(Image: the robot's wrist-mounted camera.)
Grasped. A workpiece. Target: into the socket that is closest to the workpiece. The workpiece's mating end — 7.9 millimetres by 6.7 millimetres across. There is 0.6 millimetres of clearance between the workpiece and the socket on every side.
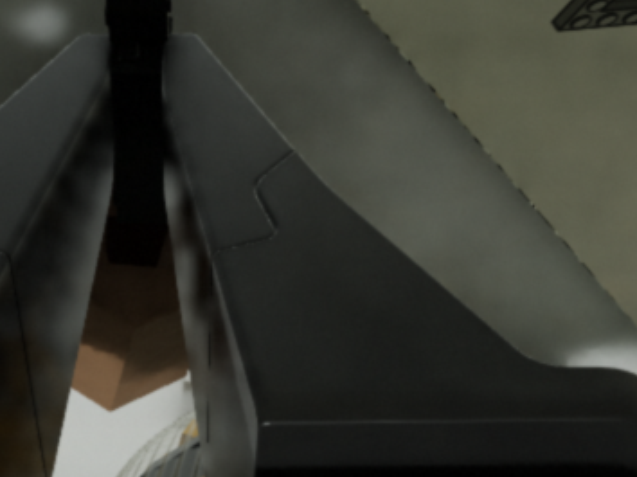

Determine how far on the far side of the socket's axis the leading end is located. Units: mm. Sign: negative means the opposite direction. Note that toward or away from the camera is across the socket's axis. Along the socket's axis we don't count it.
+1.7
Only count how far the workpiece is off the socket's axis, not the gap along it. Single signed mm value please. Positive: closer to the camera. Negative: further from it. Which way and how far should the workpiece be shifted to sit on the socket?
1.7
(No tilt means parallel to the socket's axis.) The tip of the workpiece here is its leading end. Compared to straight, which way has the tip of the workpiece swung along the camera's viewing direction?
Toward the camera
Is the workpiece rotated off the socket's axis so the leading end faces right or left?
Right
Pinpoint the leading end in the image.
(144, 205)
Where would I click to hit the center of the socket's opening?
(138, 241)
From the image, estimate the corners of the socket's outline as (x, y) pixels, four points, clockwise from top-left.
(107, 215), (170, 221), (169, 268), (104, 263)
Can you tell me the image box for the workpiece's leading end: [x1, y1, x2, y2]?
[117, 186, 170, 224]
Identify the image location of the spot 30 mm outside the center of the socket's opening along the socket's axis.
(174, 105)
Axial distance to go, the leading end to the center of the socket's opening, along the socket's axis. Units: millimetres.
6.5 mm
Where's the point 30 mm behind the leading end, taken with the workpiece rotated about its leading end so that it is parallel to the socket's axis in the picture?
(183, 59)
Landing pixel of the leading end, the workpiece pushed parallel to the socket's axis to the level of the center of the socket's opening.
(137, 231)
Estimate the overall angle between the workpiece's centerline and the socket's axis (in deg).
11°
